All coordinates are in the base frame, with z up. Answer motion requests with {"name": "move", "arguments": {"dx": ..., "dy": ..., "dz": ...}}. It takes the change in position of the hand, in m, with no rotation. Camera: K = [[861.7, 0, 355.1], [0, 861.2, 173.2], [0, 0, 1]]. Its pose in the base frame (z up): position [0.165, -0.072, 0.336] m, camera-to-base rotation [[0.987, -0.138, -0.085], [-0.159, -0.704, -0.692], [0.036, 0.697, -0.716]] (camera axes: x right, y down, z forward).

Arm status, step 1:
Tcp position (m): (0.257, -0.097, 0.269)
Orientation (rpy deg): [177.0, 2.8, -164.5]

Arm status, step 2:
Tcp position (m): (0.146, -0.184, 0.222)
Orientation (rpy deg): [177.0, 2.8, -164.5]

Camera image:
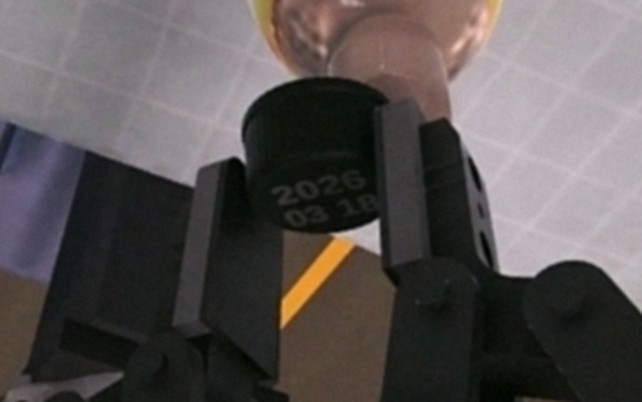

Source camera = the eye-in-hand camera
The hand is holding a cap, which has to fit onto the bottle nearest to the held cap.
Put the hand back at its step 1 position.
{"name": "move", "arguments": {"dx": 0.111, "dy": 0.087, "dz": 0.047}}

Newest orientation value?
[177.0, 2.8, -164.5]

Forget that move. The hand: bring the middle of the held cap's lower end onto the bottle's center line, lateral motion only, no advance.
{"name": "move", "arguments": {"dx": 0.013, "dy": -0.006, "dz": 0.000}}
